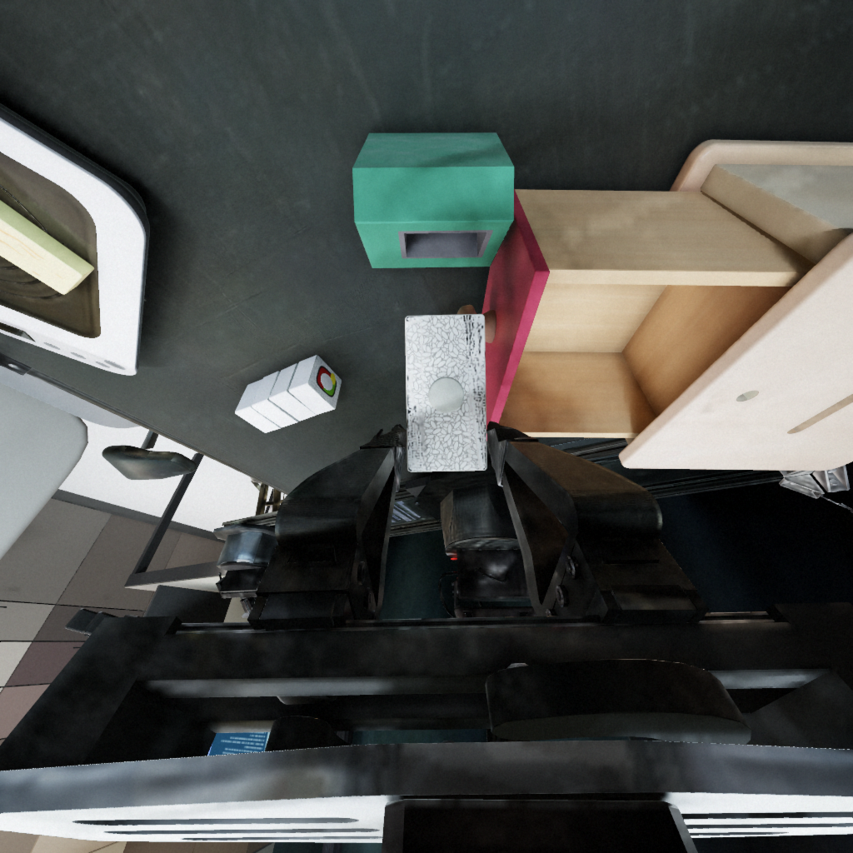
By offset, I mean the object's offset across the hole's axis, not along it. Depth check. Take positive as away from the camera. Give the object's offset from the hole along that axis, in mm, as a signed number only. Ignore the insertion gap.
-2
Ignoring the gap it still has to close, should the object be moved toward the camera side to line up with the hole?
No
